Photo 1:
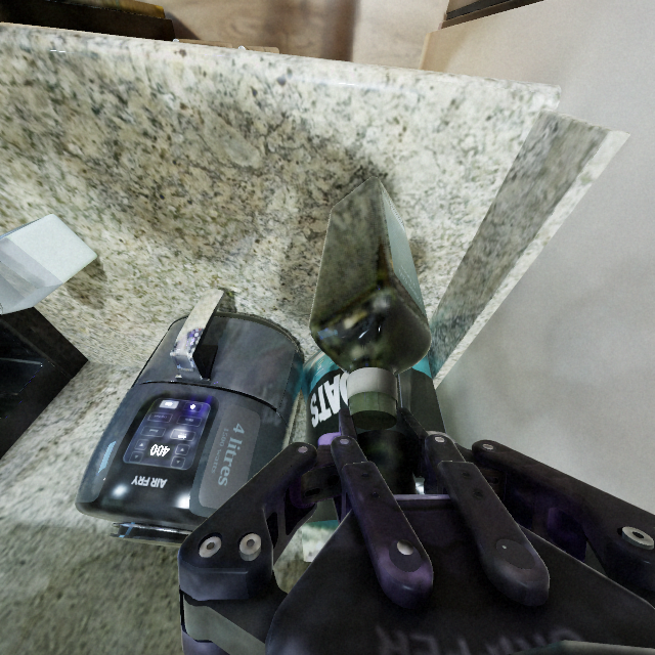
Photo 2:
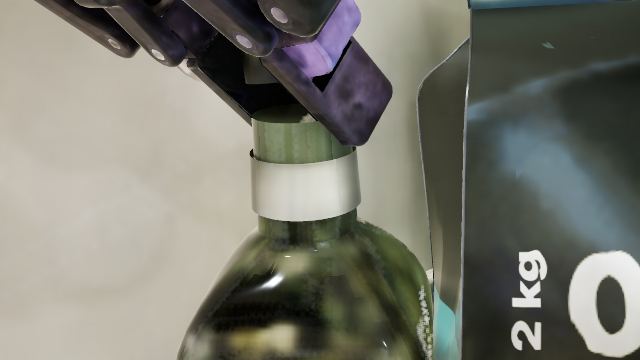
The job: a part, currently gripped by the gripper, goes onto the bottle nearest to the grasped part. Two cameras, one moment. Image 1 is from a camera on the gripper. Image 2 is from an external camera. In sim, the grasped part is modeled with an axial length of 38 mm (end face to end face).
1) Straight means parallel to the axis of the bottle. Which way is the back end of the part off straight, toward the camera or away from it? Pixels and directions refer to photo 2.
Away from the camera, by 4°.
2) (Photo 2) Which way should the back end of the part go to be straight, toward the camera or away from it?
Toward the camera, by 4°.
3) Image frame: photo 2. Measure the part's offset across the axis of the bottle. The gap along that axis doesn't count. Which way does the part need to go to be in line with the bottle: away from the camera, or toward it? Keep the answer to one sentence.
It needs to go toward the camera.
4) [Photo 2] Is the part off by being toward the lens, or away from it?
Away from the lens, 4.5 mm.
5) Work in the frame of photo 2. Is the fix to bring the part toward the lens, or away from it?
Toward the lens, 4.5 mm.
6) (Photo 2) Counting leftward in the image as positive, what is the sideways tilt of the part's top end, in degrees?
4°
